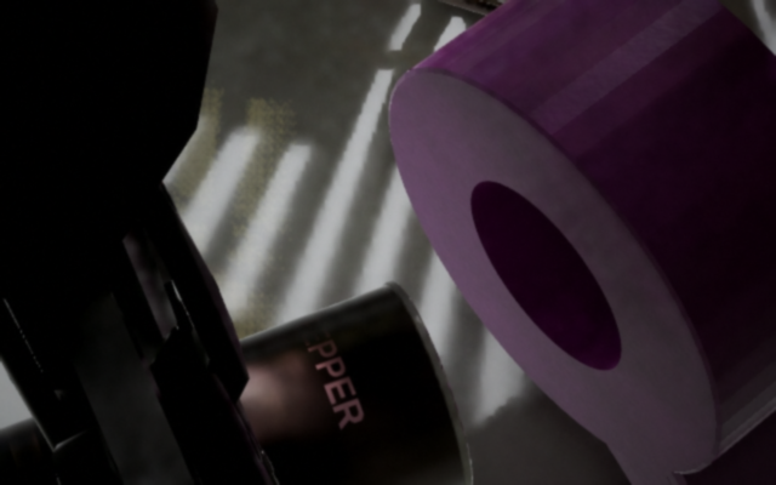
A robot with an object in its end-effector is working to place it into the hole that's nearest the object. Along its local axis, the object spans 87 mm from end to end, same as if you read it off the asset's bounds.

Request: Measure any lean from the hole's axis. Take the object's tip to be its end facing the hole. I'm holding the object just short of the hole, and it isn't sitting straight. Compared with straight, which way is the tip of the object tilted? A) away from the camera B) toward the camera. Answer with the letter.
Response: B

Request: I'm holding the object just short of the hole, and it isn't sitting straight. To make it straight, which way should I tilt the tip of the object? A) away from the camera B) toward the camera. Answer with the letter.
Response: A

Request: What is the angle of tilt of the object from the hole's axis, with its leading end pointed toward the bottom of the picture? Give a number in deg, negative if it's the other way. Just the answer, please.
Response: 17

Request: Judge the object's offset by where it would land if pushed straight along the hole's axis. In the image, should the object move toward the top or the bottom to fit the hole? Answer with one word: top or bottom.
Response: top

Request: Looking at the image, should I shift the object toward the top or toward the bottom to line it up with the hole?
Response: Shift it toward the top of the image.

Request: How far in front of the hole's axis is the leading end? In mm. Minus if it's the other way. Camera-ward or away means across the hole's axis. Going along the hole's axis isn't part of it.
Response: -10.9

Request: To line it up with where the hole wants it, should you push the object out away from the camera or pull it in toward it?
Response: Pull in

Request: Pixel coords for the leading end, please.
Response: (430, 385)

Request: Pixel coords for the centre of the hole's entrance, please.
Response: (544, 276)

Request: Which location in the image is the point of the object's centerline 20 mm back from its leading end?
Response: (334, 421)

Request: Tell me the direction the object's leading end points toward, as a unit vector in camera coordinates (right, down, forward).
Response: [0.93, -0.33, 0.17]

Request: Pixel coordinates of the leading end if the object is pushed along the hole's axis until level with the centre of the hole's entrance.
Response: (539, 301)
